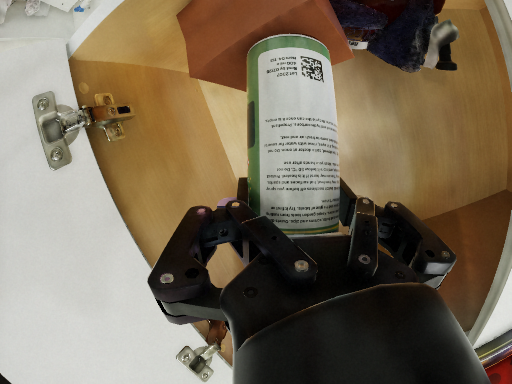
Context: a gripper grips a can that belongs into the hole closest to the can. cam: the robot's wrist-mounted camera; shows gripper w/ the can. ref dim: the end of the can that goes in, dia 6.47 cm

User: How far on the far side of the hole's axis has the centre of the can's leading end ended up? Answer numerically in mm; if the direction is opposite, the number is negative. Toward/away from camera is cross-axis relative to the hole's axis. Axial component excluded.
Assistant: -14.1
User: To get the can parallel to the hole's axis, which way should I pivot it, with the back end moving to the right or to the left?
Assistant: right
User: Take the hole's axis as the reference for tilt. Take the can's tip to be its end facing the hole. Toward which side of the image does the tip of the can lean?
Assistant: Right
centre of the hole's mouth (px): (285, 57)
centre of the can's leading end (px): (288, 56)
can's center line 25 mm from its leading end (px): (290, 83)
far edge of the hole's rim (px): (290, 73)
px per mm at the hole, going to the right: 1.2
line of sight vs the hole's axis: 59 degrees
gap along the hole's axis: 8.3 mm
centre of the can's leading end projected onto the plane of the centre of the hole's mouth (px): (285, 48)
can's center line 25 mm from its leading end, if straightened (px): (296, 82)
